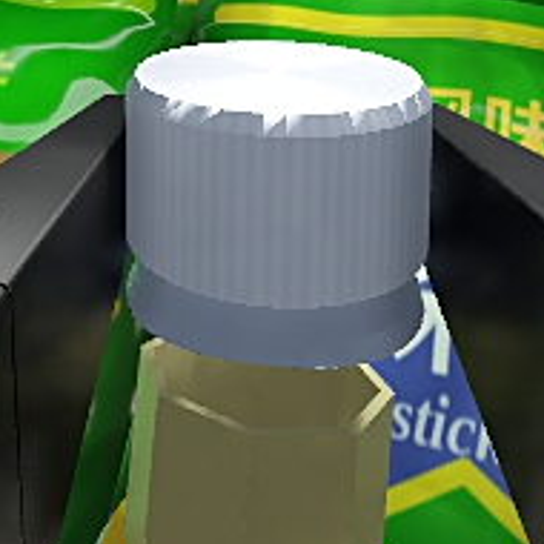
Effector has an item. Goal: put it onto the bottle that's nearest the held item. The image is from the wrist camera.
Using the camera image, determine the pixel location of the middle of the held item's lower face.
(272, 277)
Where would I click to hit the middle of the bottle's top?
(263, 368)
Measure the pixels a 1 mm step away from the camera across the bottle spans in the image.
3.7
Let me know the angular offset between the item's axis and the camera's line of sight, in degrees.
62.2 deg
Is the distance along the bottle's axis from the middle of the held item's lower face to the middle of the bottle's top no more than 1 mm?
no
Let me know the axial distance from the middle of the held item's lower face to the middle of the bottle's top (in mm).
11.0 mm
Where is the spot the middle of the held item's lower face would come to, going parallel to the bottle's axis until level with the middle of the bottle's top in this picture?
(265, 367)
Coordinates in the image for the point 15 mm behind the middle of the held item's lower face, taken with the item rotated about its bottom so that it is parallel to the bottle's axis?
(283, 156)
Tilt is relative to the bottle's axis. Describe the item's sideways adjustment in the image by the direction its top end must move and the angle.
Right, 3.9°
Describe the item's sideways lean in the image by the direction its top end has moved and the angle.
Left, 3.9°
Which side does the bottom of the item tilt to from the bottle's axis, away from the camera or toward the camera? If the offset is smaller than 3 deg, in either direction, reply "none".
away
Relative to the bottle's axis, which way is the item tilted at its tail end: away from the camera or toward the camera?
toward
